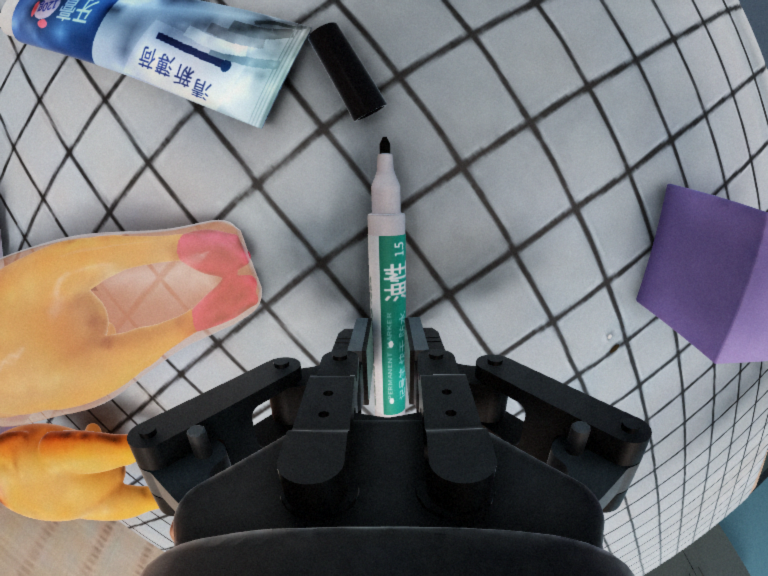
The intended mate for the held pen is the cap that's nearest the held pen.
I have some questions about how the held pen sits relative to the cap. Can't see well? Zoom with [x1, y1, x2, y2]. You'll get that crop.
[320, 80, 450, 210]
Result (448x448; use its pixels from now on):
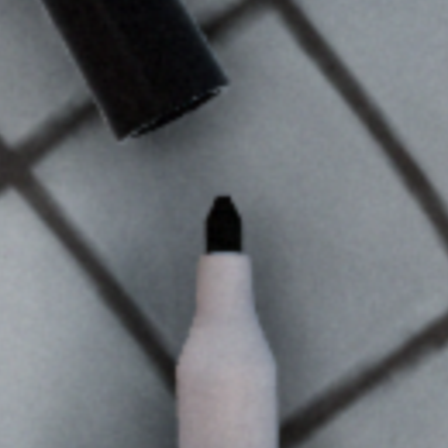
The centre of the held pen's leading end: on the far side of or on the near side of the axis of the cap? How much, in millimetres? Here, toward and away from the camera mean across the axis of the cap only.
Hard to tell from this view: probably between 9.0 mm to the near side and 10.0 mm to the far side. A closer look or another angle would help.
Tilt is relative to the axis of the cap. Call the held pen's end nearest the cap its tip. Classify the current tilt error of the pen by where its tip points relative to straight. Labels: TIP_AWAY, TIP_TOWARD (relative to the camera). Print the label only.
TIP_AWAY
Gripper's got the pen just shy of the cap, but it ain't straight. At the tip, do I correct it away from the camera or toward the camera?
Toward
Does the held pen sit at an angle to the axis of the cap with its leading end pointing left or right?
right
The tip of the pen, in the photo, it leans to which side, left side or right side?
right
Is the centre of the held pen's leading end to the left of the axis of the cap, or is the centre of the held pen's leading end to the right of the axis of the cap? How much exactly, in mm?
0.1 mm right
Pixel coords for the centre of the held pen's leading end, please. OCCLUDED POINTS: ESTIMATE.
(222, 196)
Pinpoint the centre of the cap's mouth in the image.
(175, 114)
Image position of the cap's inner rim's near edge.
(173, 110)
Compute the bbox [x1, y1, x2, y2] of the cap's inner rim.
[130, 90, 220, 139]
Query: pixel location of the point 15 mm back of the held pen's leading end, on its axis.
(225, 322)
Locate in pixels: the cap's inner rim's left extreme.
(129, 139)
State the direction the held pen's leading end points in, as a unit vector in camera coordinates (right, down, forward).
[-0.02, -0.96, -0.27]
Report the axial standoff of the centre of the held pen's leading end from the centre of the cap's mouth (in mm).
11.2
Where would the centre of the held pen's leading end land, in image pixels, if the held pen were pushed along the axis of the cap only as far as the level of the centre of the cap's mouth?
(176, 113)
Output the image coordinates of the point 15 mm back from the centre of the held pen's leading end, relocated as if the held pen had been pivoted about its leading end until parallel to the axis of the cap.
(283, 307)
